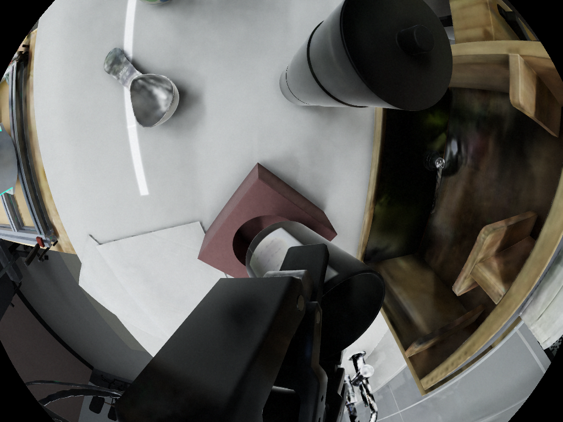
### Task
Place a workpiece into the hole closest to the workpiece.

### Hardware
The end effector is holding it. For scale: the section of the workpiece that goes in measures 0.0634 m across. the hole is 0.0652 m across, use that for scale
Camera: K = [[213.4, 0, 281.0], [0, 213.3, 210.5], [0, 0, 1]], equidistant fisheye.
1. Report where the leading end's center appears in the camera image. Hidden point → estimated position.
(281, 255)
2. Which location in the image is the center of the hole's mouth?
(268, 246)
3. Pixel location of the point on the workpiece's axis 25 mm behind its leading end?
(295, 270)
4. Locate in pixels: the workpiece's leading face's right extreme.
(313, 245)
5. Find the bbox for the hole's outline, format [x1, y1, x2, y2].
[232, 215, 303, 271]
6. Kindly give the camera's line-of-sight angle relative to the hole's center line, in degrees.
37°
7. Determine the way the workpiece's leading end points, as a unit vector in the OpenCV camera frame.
[-0.40, -0.27, 0.88]
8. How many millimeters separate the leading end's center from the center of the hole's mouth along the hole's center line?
21.4 mm
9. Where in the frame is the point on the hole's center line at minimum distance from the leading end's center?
(269, 261)
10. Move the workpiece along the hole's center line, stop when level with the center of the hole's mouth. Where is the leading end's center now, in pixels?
(278, 240)
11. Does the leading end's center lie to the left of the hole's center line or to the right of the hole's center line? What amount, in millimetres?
right, 10.4 mm
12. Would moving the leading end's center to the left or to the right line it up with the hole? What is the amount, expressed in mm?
left, 10.4 mm
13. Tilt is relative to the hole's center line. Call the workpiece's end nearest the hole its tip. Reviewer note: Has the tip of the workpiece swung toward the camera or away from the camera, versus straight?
The tip has swung 9° away from the camera.
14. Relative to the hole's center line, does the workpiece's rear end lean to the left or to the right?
right
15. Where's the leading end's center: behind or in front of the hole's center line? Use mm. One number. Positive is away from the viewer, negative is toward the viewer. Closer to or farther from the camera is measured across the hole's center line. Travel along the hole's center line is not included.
-4.3
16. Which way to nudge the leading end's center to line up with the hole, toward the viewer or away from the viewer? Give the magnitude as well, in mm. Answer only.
away, 4.3 mm
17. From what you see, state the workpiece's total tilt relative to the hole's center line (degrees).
20°
